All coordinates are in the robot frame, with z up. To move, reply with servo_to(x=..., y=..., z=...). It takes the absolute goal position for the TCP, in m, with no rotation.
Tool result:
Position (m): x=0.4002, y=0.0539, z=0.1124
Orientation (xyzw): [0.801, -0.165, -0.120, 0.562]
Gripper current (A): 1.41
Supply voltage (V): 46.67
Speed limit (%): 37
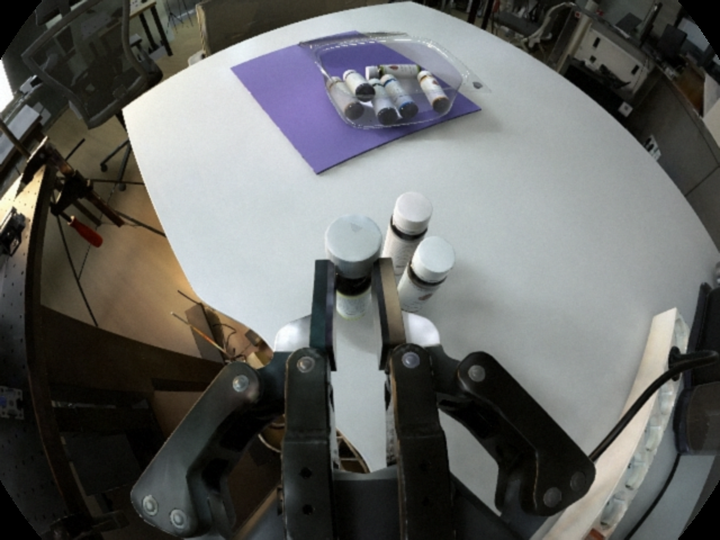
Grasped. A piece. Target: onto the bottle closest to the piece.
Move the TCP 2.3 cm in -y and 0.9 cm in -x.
servo_to(x=0.3912, y=0.0309, z=0.1124)
